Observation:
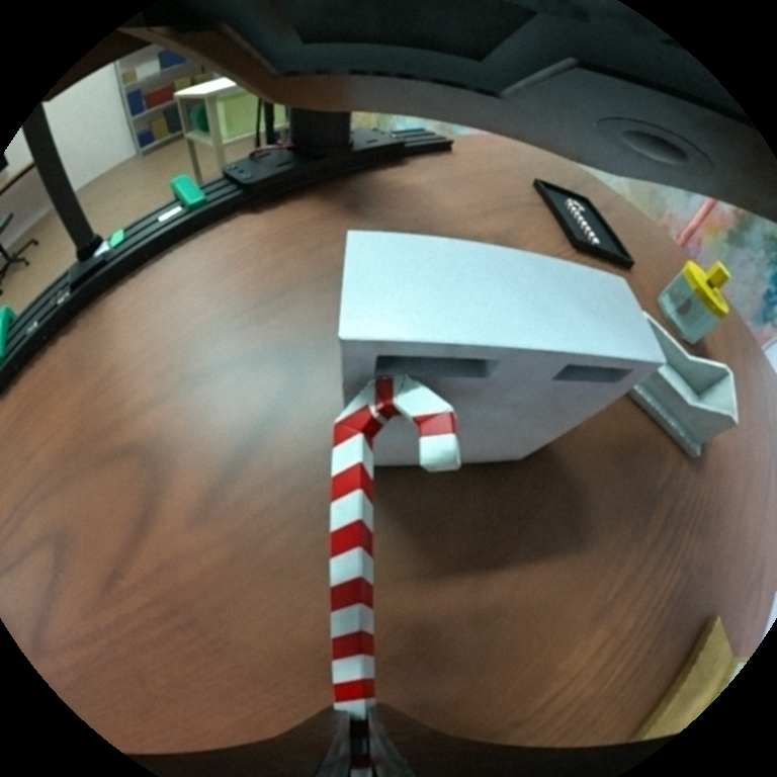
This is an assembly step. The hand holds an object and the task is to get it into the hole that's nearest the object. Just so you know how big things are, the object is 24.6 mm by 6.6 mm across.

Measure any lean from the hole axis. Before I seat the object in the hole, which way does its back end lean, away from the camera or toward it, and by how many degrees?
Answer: Away from the camera, by 2 degrees.

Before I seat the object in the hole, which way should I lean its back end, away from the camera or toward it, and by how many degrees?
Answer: Toward the camera, by 2 degrees.

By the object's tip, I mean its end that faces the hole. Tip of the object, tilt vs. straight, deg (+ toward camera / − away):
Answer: 2°

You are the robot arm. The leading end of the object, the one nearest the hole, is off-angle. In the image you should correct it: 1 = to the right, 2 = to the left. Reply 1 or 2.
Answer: 2

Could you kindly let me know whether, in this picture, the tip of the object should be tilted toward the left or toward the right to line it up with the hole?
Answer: The tip should be tilted toward the left.

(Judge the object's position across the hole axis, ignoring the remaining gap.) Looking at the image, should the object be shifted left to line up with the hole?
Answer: No

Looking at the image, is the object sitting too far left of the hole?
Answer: Yes

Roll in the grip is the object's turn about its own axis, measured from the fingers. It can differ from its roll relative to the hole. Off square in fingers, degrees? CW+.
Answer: -25°

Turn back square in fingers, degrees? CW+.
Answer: +25°

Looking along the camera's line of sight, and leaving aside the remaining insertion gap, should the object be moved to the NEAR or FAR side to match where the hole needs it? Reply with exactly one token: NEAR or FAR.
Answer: NEAR

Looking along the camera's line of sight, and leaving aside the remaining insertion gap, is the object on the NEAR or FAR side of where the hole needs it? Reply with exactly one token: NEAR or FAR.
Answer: FAR

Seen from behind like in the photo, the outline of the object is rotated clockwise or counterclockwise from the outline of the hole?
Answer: counterclockwise

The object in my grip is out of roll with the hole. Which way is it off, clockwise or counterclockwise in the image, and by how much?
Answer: Counterclockwise, by 25°.
